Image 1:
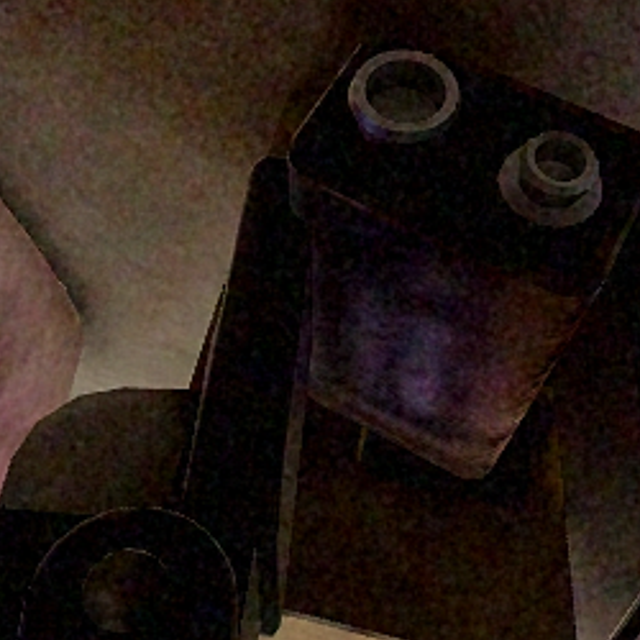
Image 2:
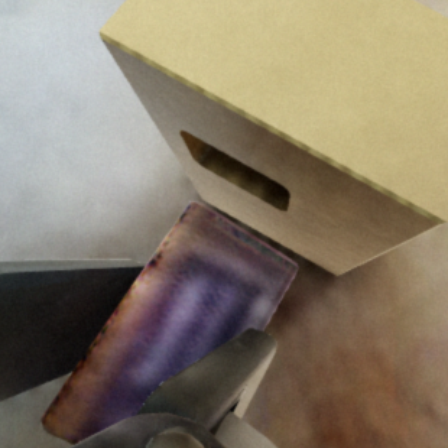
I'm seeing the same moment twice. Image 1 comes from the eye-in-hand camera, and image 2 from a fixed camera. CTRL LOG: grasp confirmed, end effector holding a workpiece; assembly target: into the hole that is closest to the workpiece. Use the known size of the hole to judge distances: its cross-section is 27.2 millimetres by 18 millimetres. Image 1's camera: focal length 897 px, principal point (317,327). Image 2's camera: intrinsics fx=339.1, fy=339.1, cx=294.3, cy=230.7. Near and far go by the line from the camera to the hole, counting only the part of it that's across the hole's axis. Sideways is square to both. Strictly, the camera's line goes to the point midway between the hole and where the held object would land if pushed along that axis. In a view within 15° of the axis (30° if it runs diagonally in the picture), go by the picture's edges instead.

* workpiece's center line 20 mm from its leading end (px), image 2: (192,317)

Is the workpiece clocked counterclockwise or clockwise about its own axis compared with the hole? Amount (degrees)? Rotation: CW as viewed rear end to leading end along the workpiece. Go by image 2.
15° clockwise
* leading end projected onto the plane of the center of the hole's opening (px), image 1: (402,416)
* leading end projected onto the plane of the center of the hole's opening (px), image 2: (270,192)

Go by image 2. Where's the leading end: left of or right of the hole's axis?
right
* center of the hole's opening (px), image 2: (237,174)
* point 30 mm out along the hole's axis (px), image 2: (161,289)
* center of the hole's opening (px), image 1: (467,431)
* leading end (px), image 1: (412,380)

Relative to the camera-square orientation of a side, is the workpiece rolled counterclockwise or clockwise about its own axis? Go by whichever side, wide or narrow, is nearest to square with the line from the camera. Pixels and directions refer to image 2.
clockwise

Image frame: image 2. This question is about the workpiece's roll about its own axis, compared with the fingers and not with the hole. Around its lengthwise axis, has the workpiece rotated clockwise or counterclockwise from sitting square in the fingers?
clockwise
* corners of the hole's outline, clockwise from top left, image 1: (381,348), (578,393), (562,521), (352,470)
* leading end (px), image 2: (243,236)
